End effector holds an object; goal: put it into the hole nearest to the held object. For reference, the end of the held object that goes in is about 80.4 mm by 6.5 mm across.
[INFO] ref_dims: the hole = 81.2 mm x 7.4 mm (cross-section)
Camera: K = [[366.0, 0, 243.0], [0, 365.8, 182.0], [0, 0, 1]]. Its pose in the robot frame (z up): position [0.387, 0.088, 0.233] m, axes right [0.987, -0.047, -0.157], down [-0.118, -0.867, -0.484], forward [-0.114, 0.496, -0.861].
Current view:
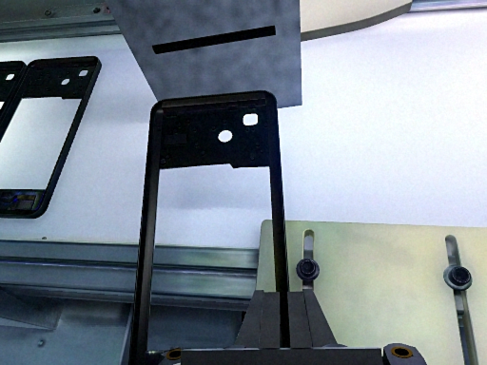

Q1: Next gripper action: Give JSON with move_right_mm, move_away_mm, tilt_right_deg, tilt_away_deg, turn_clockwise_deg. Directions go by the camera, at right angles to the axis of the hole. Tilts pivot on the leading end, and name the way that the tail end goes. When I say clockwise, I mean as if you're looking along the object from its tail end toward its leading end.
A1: {"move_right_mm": 0.2, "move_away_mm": -15.6, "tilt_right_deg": 1, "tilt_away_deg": -8, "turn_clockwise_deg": -2}

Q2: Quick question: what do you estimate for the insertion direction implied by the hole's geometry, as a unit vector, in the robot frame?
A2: [0.00, 1.00, 0.00]

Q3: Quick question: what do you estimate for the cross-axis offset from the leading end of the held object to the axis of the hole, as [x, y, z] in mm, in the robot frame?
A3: [3.6, 0.0, 15.2]

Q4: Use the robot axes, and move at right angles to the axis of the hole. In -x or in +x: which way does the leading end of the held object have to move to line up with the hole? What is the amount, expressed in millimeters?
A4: +x, 3.6 mm

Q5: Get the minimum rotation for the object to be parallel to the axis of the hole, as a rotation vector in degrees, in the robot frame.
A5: [-7, 0, 3]

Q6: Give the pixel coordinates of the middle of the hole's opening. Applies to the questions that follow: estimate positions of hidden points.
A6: x=213, y=40

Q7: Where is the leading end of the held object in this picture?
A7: x=213, y=96

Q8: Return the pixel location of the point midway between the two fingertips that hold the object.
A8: x=284, y=314

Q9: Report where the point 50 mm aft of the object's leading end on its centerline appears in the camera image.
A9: x=212, y=167

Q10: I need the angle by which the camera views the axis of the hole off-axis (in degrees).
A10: 39 degrees

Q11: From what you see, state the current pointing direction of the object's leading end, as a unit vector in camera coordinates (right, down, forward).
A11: [-0.02, -0.93, 0.38]

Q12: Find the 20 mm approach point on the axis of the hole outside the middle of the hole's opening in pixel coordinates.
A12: x=213, y=61

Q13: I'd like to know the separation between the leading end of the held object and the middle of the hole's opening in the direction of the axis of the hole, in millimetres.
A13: 34.6 mm

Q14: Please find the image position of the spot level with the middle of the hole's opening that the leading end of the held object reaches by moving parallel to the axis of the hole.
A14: x=213, y=59

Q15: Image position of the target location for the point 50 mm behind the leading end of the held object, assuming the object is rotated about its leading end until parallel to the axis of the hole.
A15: x=213, y=162

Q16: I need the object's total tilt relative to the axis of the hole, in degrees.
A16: 8 degrees
